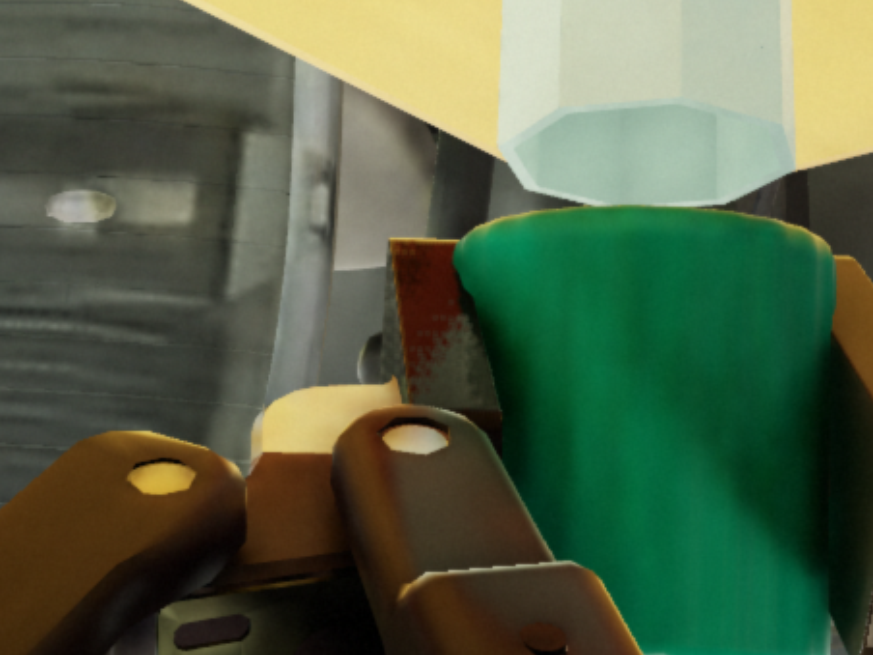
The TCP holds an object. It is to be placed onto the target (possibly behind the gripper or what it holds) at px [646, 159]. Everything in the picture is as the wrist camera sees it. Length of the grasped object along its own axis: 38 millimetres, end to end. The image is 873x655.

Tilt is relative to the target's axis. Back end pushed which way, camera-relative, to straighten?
Toward the camera.

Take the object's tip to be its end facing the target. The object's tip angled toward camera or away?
toward

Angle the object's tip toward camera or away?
away

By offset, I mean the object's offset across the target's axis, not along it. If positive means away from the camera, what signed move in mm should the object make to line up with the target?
+6 mm

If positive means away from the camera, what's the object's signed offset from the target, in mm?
-6 mm
